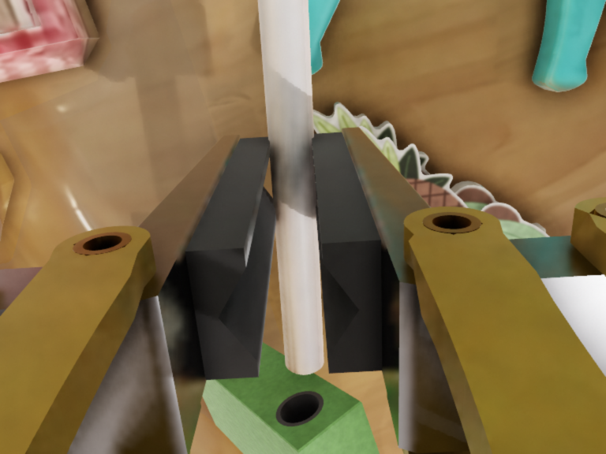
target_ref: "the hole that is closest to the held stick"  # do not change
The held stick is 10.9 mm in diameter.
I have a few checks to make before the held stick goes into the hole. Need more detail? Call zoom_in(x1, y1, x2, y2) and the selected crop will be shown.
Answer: zoom_in(180, 234, 400, 454)
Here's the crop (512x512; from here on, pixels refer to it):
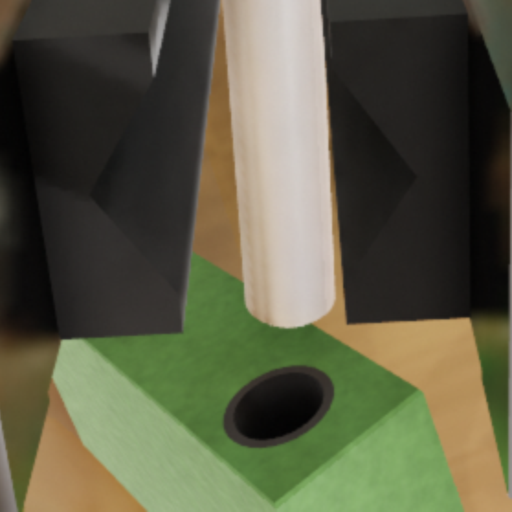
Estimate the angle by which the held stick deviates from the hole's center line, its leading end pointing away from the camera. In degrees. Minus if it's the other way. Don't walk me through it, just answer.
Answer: 5.3
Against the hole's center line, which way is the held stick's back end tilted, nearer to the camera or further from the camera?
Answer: nearer
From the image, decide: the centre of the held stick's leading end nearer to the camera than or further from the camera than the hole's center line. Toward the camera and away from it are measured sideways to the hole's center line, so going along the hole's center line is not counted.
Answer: further
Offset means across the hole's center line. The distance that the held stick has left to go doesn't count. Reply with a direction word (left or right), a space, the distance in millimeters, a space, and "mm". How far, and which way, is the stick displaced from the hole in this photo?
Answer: right 5.9 mm
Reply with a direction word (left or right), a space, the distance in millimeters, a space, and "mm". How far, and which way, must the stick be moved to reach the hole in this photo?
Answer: left 5.9 mm
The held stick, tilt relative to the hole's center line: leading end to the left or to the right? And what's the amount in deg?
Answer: 14.2° left
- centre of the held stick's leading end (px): [290, 302]
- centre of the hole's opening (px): [278, 405]
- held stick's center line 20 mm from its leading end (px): [281, 159]
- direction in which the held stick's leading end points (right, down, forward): [0.05, 0.93, 0.36]
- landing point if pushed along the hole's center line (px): [318, 377]
